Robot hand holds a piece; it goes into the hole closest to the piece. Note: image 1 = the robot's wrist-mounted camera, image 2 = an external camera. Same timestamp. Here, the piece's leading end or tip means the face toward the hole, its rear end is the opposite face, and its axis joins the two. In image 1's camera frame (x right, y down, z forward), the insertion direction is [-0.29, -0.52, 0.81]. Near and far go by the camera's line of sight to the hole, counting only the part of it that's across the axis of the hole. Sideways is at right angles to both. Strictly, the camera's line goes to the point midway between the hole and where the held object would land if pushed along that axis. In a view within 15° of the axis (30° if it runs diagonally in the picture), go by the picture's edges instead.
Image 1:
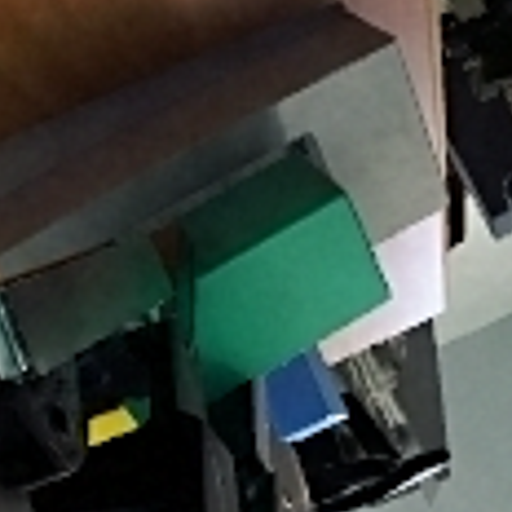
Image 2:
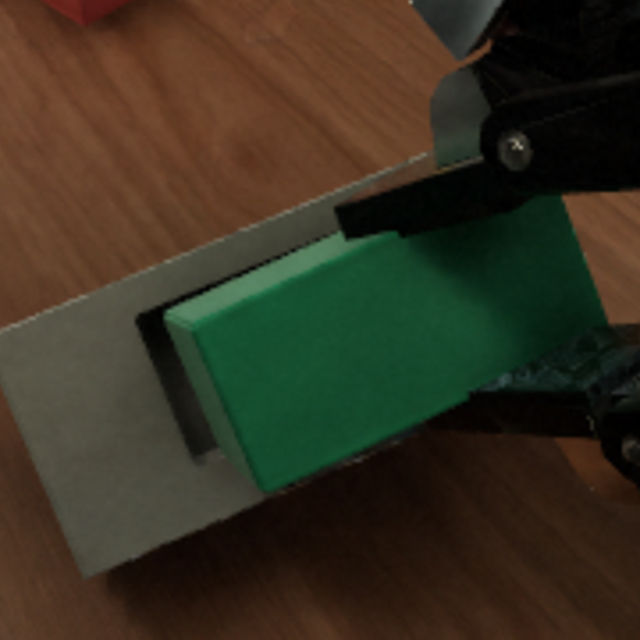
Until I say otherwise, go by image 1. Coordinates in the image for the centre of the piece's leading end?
x=208, y=264

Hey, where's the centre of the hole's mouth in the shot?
x=217, y=246

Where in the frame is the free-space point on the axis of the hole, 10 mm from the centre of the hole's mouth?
x=231, y=266

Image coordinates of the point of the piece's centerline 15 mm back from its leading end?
x=226, y=292

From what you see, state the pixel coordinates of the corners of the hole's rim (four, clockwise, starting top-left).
x=69, y=262, x=312, y=130, x=353, y=233, x=128, y=358

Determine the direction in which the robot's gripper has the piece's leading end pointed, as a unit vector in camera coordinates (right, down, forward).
[-0.26, -0.47, 0.85]

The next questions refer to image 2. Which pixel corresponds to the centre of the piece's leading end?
x=344, y=316

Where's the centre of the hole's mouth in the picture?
x=319, y=327

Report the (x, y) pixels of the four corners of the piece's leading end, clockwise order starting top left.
x=159, y=312, x=464, y=173, x=520, y=319, x=223, y=458

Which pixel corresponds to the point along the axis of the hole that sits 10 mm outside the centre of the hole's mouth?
x=335, y=328

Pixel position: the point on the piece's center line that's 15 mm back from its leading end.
x=373, y=321

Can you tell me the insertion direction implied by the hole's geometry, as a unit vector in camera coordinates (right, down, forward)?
[-0.09, -0.04, 1.00]

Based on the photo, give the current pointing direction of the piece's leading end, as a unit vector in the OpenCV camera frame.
[-0.12, -0.10, 0.99]

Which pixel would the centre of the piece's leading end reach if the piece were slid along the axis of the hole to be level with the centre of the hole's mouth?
x=338, y=316

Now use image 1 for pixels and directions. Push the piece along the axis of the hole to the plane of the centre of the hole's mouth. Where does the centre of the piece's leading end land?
x=203, y=257

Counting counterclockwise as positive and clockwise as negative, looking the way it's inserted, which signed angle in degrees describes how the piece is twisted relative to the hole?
2°

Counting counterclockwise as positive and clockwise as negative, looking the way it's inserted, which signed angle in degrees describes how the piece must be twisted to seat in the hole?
-2°

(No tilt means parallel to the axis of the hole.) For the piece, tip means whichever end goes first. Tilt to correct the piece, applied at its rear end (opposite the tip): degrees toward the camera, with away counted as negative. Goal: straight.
-4°

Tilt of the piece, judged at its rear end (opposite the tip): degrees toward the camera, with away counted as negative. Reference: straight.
4°

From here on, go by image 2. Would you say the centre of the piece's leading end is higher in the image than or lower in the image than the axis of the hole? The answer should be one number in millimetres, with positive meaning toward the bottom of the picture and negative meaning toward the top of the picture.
-2.1

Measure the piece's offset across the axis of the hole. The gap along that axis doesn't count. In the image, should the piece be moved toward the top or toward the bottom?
Bottom

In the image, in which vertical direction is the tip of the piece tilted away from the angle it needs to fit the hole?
Up

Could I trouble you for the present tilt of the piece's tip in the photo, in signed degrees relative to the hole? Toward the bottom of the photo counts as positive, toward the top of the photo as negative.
-4°
